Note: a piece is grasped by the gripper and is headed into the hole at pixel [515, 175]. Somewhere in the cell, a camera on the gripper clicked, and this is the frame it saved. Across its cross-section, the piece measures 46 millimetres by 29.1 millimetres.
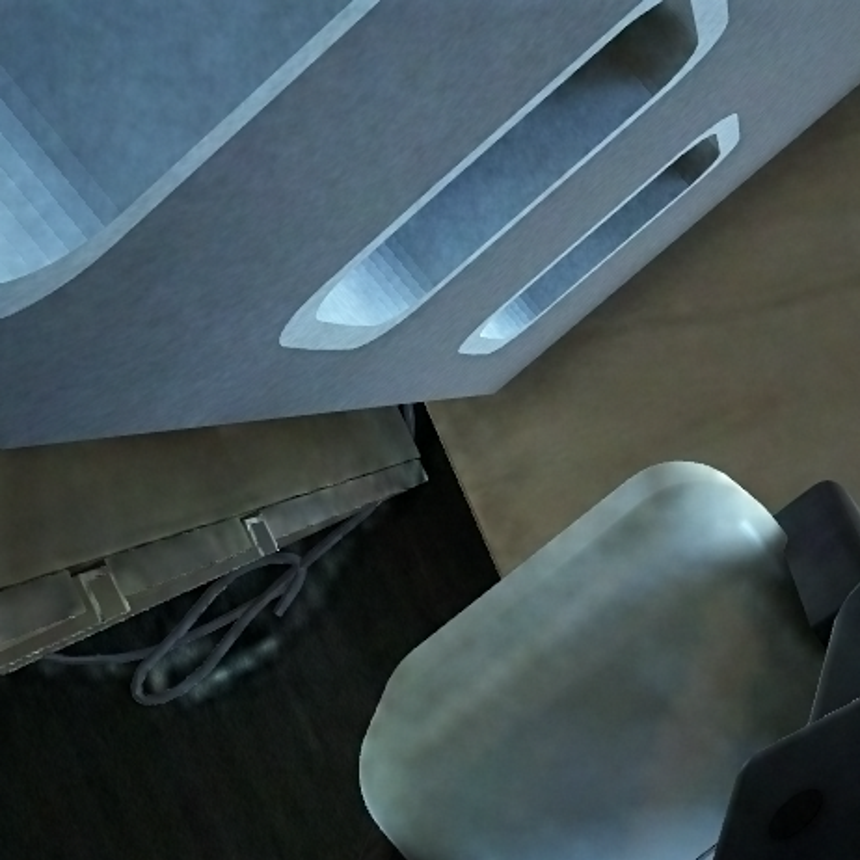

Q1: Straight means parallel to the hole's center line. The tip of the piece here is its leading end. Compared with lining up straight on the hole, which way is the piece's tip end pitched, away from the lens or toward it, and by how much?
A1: Toward the lens, 8°

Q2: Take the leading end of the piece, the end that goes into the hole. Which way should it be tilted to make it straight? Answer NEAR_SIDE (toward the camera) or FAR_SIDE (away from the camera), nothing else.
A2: FAR_SIDE

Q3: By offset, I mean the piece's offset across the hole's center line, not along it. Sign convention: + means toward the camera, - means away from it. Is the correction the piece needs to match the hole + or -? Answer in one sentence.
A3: The correction is -.

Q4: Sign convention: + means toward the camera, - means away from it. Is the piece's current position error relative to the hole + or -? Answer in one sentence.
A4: The error is +.

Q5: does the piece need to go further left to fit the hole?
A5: no

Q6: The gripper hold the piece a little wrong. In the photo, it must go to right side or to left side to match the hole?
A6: Right side

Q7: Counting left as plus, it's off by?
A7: 25 mm
